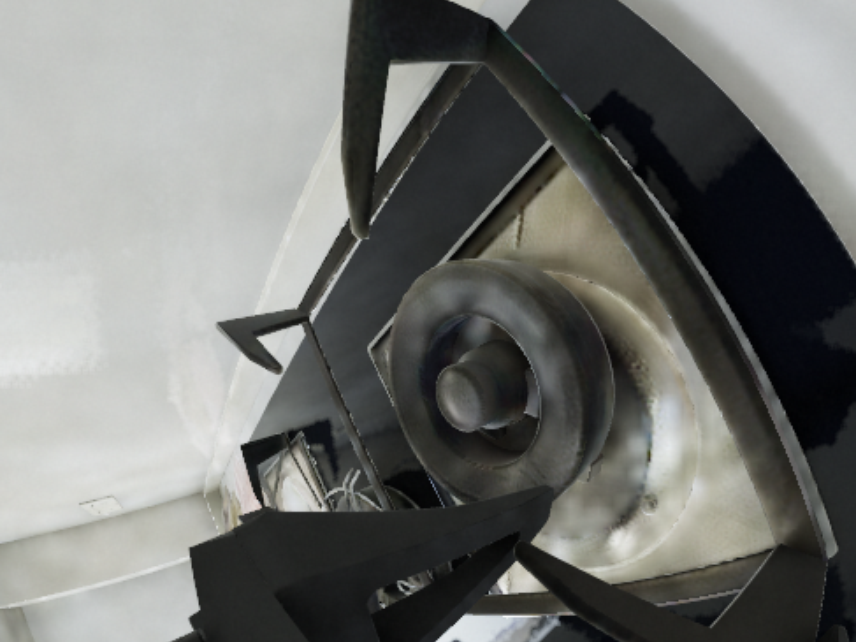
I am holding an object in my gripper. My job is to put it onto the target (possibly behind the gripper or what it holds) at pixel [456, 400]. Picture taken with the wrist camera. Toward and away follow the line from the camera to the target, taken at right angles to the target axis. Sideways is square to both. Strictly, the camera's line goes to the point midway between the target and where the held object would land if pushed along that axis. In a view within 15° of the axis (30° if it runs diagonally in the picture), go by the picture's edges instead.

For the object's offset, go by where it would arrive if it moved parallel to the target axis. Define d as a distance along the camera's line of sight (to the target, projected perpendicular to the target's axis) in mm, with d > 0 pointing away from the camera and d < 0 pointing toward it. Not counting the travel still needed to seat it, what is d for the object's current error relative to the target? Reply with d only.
-10.7

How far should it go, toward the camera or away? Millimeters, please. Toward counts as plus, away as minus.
-10.7 mm

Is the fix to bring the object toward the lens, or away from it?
Away from the lens, 10.7 mm.
